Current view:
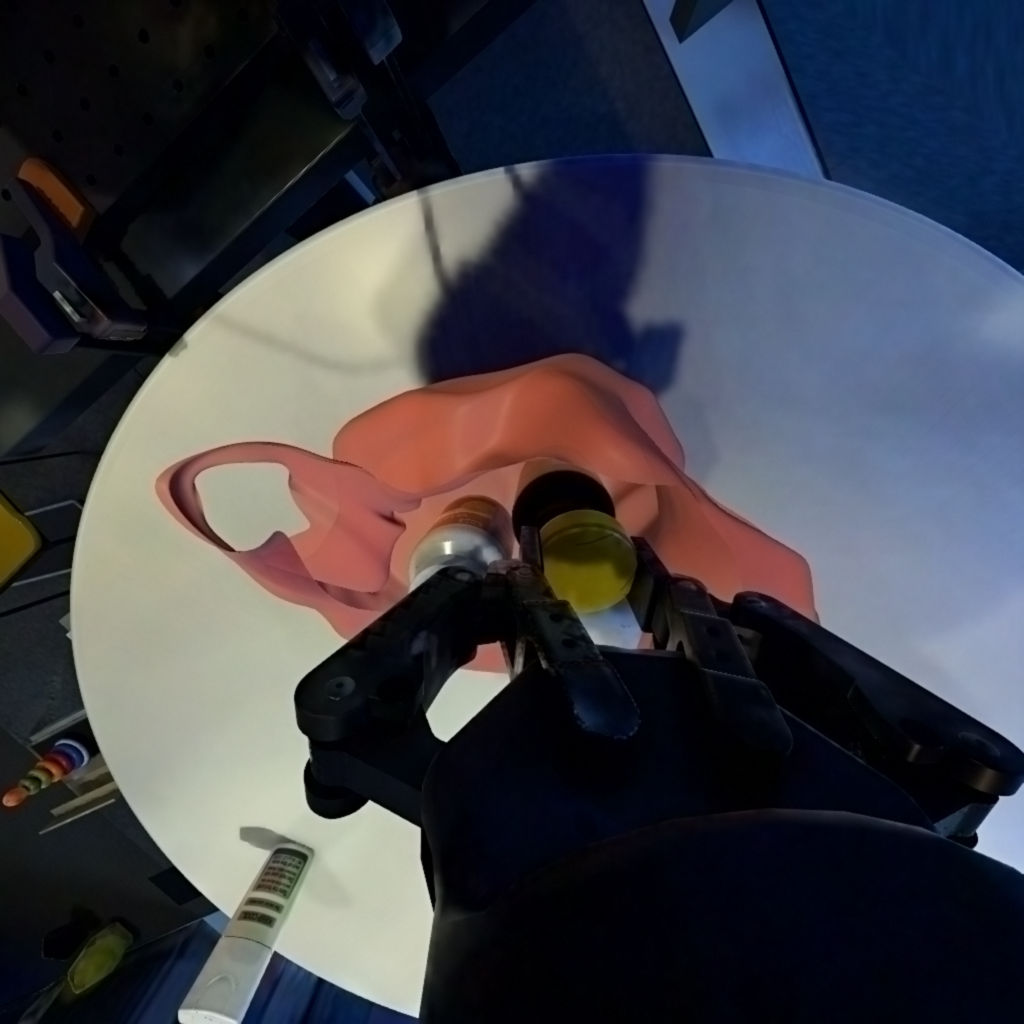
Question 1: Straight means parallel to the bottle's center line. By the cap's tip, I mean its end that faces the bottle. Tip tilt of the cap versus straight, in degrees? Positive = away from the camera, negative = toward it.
-11°
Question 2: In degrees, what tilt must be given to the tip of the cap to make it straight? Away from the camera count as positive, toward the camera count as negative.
+11°
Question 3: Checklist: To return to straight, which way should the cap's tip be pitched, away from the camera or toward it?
The tip should be pitched 11° away from the camera.
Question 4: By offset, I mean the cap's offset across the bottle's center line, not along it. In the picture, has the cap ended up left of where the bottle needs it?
No
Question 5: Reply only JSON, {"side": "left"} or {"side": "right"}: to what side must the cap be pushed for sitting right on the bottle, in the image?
{"side": "left"}
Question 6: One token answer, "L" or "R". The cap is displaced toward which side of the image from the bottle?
R
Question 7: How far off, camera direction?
3.7 mm too far from the camera.
